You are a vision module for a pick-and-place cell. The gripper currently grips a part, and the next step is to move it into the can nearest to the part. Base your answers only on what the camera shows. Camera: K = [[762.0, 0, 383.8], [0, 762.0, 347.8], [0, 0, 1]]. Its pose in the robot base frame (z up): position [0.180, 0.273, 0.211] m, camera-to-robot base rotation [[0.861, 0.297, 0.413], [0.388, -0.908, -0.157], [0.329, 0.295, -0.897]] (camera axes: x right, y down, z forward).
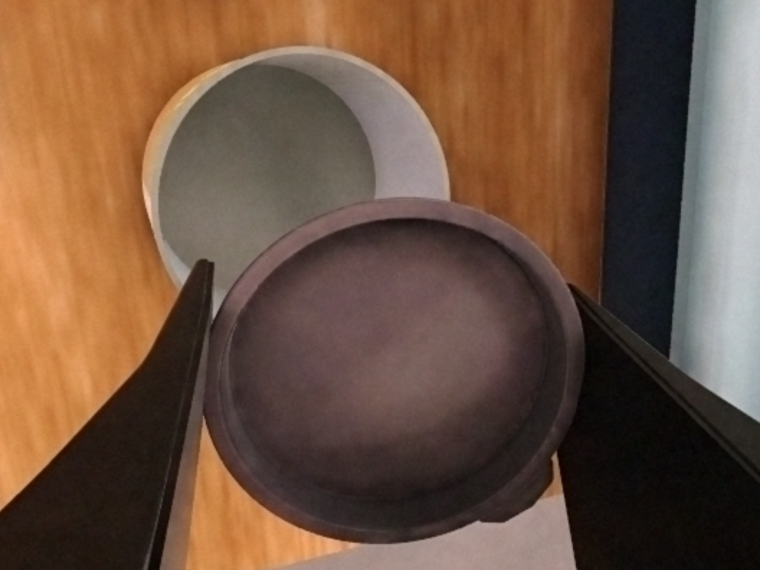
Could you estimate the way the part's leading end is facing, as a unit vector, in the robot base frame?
[0.13, 0.19, -0.97]

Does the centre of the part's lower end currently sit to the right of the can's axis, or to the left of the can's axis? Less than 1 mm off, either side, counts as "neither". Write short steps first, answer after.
Leading end at [390, 363], can at [309, 209]
Gap along the axis ≈ 31.6 mm
Pushed straight in, it lands at [342, 318]
Its miss has a component of 30.2 px right
Scale that way ≈ 4.53 px/mm
Offset = 30.2 / 4.53 = 6.7 mm
Answer: Right

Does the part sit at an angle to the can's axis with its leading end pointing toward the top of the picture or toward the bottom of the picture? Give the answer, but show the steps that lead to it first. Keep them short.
Leading end at [390, 363]
10 mm back along its center line: [398, 388]
If it were straight, that would be at [410, 381]
The difference has a component of 6.6 px toward the bottom of the picture
At about 5.44 px/mm, that's 6.6 / 5.44 = 1.2 mm
Its rear end leans asin(1.2 / 10) = 7° that way, so its leading end points toward the top of the picture
Answer: Up

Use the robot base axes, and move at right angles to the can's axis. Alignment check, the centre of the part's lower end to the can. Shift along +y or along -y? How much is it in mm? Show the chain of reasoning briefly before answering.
Move right ≈ -6.7 mm, along [0.91, 0.41, 0.00]
Move toward the bottom of the picture ≈ -24.2 mm, along [0.41, -0.91, 0.00]
y: -6.7 × 0.41 + -24.2 × -0.91 = 19.3 mm
Answer: 19.3 mm +y

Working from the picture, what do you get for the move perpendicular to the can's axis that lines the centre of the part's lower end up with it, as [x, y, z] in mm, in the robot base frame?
[-16.0, 19.3, 0.0]

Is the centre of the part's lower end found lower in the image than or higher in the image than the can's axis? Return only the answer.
Lower

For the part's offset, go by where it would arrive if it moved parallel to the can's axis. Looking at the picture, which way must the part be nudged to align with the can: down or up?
Up

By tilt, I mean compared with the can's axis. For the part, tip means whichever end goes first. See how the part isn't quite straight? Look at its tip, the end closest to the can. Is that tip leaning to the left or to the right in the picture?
Right

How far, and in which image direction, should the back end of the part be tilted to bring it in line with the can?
11° to the right
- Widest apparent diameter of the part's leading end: 325 px
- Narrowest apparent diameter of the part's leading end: 288 px
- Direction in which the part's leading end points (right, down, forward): [-0.13, -0.42, 0.90]
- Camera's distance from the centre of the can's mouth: 16.2 cm
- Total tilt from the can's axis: 13°
